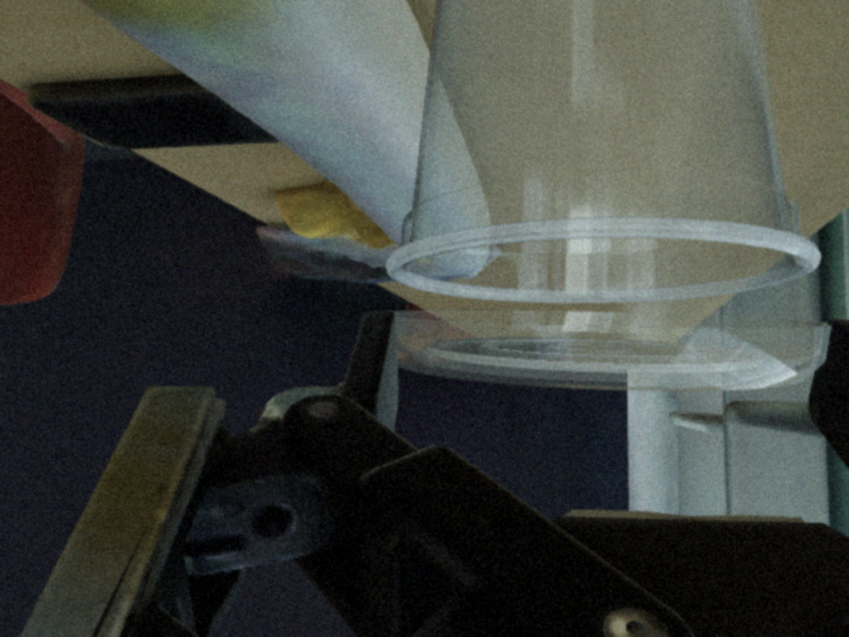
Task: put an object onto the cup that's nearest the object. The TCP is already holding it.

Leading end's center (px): (590,316)
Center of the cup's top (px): (591,278)
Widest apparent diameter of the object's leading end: 458 px
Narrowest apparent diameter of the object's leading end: 15 px
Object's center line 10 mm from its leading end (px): (589,361)
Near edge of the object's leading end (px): (589,325)
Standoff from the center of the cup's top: 8.7 mm
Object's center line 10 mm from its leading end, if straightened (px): (591,361)

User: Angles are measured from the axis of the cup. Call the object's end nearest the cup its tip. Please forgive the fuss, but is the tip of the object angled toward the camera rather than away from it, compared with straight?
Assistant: Yes

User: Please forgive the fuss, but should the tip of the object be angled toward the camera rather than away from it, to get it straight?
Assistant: No
